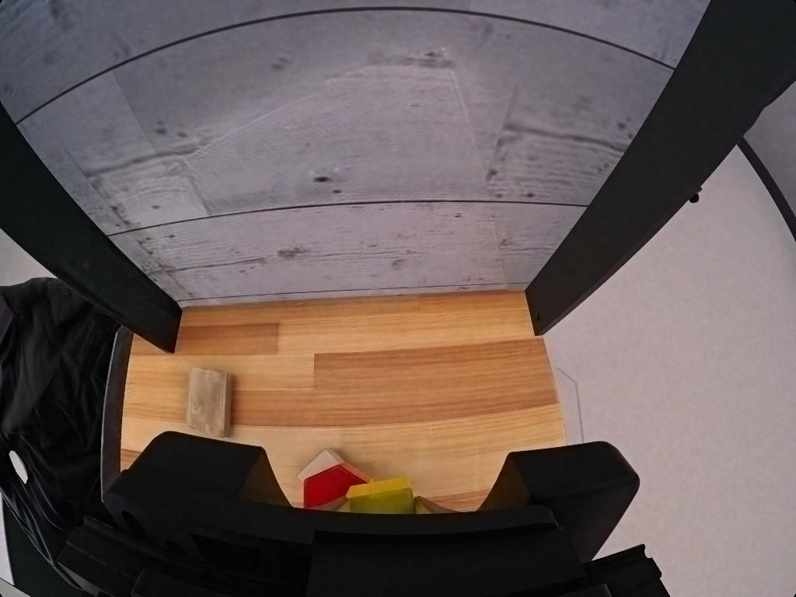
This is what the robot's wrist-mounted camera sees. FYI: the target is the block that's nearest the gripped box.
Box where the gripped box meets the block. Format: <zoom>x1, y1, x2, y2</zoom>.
<zoom>280, 347, 530, 597</zoom>
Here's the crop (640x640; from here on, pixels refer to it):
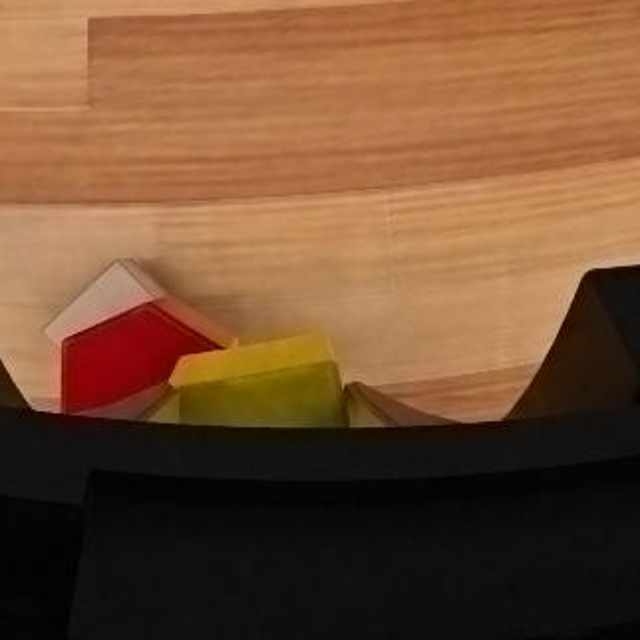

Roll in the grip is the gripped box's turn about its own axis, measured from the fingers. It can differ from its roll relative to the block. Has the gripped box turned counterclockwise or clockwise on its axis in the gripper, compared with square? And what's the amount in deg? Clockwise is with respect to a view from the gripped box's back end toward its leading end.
Counterclockwise, 12°

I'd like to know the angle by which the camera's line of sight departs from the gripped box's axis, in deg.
15°

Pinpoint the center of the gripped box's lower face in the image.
(266, 413)

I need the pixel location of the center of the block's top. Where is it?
(143, 395)

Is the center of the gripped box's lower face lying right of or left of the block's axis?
Right

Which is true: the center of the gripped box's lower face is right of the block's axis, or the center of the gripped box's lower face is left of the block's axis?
Right

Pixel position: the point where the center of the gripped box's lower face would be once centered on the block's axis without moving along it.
(130, 409)

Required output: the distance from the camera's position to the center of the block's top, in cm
19.9 cm

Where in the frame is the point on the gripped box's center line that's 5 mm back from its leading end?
(266, 420)

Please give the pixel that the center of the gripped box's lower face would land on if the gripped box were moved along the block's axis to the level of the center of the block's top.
(266, 398)

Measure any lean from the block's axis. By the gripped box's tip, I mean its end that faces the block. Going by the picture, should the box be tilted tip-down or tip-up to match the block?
tip-down

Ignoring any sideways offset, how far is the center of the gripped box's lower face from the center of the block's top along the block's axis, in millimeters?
Hard to tell from nearly end-on: about 2 to 23 mm. A side view would settle it.

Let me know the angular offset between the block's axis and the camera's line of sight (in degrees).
12°

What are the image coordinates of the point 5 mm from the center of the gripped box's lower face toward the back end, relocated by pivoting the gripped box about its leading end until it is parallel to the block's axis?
(266, 418)

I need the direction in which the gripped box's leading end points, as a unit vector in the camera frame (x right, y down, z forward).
[-0.04, 0.34, 0.94]
